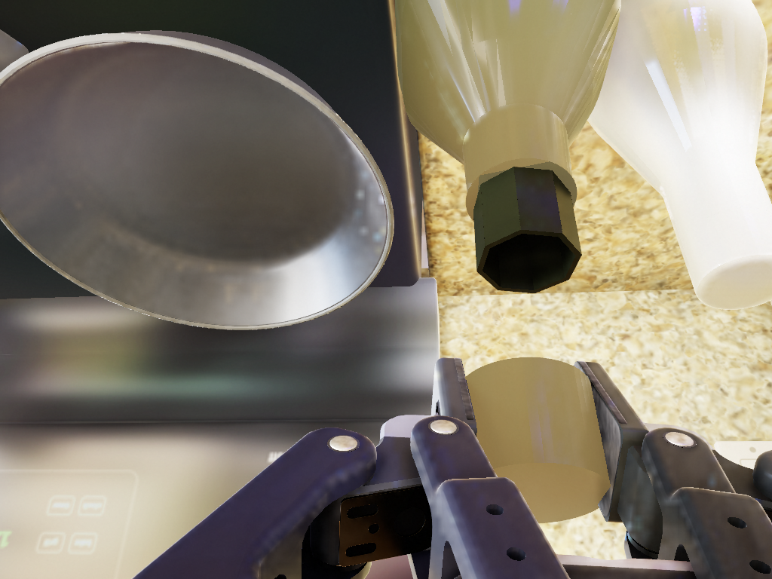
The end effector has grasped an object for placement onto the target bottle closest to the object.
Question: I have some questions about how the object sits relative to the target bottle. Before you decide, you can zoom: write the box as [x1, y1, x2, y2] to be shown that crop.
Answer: [360, 170, 750, 560]
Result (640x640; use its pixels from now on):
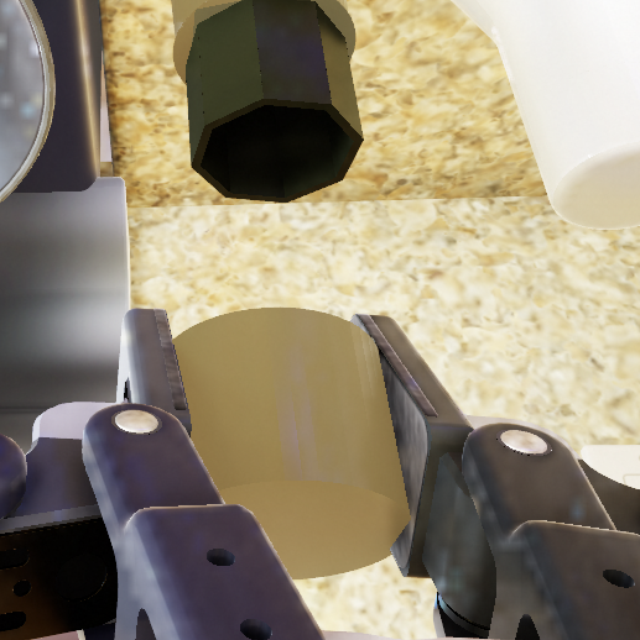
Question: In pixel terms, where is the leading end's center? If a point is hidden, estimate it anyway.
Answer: [266, 366]
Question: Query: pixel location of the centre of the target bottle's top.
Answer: [275, 153]
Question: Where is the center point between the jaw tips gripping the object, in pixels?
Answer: [250, 365]
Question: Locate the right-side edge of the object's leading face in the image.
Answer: [379, 357]
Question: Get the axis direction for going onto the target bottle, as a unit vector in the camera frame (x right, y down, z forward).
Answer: [0.04, -0.80, 0.60]
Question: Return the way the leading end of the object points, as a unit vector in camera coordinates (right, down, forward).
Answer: [0.04, -0.76, 0.65]
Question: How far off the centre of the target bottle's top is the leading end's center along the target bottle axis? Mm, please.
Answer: 31.8 mm
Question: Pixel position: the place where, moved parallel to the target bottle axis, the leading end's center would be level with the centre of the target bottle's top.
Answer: [249, 193]
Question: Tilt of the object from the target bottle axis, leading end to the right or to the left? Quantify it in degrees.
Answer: Left, 1 deg
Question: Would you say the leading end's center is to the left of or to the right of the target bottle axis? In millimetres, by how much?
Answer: Left, 4.7 mm
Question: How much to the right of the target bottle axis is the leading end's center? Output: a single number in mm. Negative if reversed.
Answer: -4.7
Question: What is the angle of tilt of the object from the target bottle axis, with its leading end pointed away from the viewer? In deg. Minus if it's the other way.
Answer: 4
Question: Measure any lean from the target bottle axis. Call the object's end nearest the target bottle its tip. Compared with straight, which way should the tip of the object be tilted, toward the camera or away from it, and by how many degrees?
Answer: Toward the camera, 4°
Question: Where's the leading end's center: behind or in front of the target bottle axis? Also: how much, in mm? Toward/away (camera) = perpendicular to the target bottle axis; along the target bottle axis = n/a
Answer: Behind, 9.7 mm
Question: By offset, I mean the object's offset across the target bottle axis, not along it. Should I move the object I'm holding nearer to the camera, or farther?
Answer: I should move it nearer.
